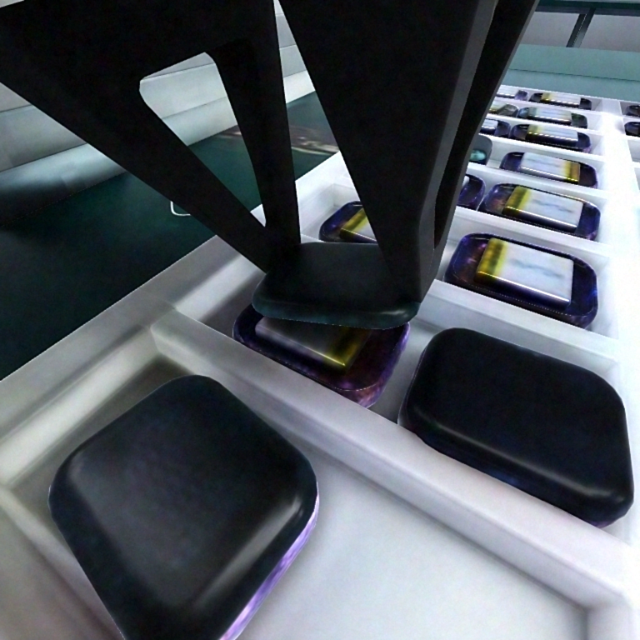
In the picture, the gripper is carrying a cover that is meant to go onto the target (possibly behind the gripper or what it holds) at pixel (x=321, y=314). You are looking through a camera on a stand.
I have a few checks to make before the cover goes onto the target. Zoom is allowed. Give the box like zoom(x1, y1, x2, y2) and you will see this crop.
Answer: zoom(180, 140, 490, 450)
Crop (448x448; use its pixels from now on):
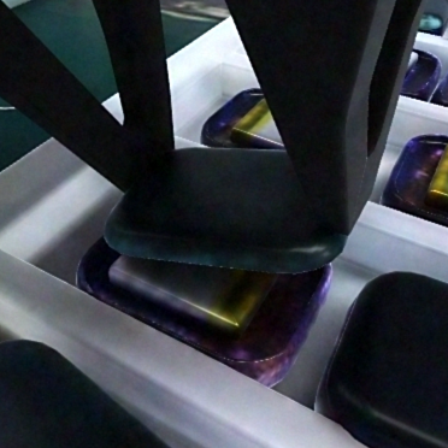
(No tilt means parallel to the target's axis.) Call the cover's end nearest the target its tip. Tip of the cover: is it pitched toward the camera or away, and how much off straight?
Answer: Toward, 6°
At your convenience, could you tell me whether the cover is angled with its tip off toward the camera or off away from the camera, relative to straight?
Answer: Toward
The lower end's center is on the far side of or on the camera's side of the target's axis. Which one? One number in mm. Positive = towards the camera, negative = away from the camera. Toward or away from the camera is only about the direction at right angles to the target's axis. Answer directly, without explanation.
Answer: -6.7
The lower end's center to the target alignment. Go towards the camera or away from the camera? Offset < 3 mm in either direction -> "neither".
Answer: towards
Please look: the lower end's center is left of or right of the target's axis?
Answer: right
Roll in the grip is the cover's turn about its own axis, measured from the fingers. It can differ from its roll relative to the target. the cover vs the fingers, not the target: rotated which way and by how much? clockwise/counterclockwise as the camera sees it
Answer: counterclockwise, 15°
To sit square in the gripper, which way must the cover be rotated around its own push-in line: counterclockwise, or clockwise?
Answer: It must be rotated clockwise, by 15 degrees.
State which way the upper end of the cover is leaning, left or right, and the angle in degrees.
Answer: Left, 8 degrees
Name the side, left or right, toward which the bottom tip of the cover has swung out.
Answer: right
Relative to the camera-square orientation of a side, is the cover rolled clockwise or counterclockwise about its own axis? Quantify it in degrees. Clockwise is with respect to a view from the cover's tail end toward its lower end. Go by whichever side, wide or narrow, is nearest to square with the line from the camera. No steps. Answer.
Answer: clockwise, 19 deg
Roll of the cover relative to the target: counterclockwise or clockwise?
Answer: counterclockwise
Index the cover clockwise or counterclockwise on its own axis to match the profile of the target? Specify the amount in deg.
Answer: clockwise, 12 deg
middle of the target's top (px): [203, 252]
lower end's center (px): [231, 204]
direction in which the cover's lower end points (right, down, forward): [0.12, 0.77, 0.62]
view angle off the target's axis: 45 deg
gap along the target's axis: 7.4 mm
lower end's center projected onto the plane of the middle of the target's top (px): [229, 231]
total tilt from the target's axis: 10 deg
